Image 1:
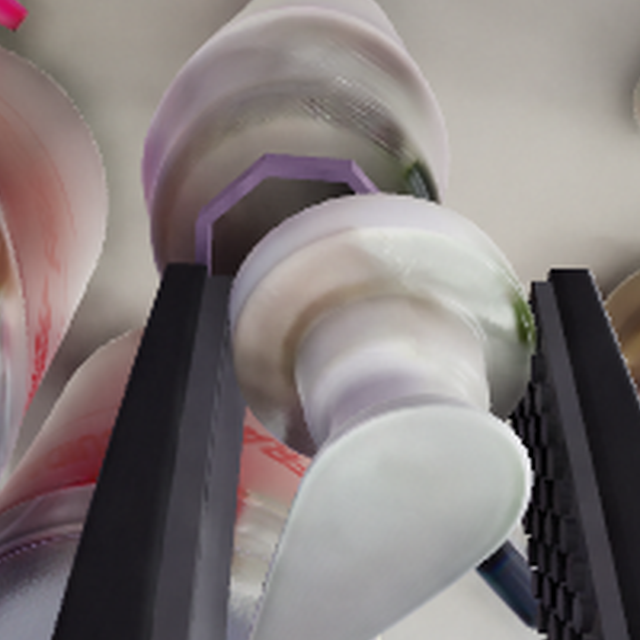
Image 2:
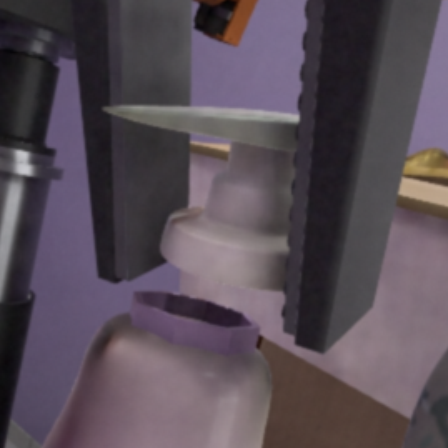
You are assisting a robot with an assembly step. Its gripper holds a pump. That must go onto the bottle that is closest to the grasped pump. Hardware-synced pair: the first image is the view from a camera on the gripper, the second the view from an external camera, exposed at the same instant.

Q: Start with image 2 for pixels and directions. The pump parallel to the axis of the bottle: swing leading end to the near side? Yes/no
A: Yes
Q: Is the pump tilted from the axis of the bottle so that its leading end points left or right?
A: Right
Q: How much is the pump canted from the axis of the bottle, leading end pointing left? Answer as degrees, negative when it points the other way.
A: -4.5
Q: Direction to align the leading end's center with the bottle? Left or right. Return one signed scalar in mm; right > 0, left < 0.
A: -6.4
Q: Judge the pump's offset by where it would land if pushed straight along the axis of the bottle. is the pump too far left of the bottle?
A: no
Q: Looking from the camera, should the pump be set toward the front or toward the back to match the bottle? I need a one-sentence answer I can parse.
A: It should be set toward the back.
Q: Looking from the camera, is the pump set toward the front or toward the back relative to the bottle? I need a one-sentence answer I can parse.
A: It is set toward the front.
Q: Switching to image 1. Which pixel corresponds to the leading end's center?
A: (374, 320)
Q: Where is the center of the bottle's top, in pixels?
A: (299, 269)
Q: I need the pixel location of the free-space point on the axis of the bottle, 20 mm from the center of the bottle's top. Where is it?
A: (297, 342)
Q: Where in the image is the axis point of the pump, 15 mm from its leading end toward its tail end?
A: (385, 411)
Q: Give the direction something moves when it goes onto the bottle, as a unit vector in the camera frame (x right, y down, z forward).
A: [-0.11, -0.31, 0.95]
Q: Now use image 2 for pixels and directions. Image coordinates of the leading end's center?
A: (240, 263)
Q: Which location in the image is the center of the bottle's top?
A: (195, 307)
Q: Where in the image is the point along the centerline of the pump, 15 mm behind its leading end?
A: (253, 186)
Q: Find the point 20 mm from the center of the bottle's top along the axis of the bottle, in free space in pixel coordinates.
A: (218, 211)
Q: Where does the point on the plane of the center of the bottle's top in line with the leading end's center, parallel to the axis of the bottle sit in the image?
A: (226, 321)
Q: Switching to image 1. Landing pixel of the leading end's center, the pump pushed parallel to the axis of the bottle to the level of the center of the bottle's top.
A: (368, 280)
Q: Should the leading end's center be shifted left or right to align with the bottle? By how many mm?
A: 7.9 mm left
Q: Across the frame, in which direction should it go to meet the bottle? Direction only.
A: left
